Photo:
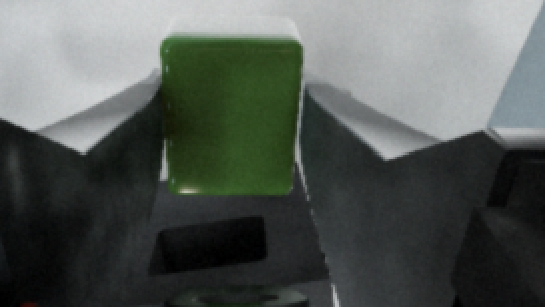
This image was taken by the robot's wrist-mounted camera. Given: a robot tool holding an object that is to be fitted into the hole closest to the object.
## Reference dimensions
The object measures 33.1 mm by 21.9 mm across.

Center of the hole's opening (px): [209, 243]
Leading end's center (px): [230, 174]
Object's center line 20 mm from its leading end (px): [231, 112]
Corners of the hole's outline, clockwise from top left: [159, 229], [263, 214], [268, 259], [146, 277]
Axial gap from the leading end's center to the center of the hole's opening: 21.6 mm
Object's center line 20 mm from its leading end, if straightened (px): [219, 109]
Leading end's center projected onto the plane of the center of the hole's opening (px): [241, 238]

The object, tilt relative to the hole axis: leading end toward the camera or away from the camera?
Away

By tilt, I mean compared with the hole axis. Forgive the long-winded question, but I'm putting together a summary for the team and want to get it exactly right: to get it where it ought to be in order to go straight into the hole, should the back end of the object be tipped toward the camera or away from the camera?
Away

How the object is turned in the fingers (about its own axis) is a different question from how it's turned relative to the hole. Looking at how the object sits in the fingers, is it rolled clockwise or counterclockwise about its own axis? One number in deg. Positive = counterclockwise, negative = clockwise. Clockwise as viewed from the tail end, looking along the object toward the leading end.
-0.6

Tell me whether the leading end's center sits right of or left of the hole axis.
Right

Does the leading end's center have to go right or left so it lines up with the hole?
Left
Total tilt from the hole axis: 12.6°
